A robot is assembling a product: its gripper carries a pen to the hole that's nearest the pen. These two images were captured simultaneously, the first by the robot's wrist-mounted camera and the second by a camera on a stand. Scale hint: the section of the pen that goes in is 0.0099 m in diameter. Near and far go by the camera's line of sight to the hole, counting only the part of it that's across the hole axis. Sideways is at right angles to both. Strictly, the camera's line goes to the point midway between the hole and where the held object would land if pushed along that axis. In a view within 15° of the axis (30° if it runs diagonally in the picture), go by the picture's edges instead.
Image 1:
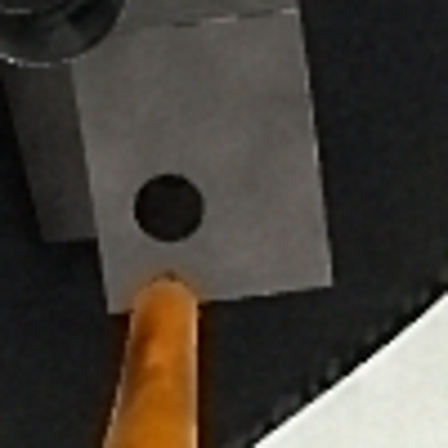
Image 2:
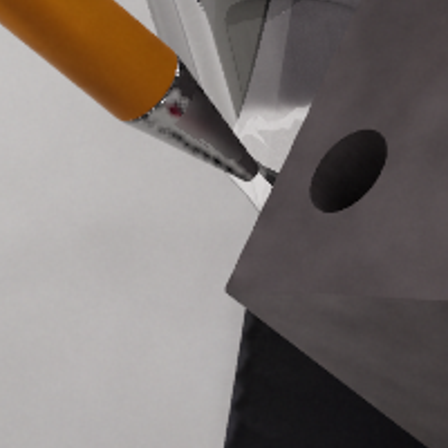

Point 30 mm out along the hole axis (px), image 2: (179, 27)
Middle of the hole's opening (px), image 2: (348, 170)
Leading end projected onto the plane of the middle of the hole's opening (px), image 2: (317, 227)
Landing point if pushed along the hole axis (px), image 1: (170, 254)
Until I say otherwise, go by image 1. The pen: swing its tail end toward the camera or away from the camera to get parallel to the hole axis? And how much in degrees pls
0°
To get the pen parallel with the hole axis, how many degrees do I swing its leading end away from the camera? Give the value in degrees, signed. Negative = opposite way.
0
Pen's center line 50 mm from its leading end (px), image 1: (159, 384)
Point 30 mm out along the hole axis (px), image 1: (165, 261)
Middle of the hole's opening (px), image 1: (169, 208)
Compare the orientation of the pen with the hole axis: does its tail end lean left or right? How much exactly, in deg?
0°
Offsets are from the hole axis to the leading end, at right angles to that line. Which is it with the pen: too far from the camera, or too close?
Too far from the camera, 8 mm.
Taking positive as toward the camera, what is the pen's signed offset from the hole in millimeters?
-8 mm
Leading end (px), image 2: (252, 173)
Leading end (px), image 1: (168, 275)
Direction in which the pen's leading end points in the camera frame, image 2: [0.67, 0.55, 0.49]
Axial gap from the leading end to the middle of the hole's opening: 12 mm
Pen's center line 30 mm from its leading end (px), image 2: (71, 23)
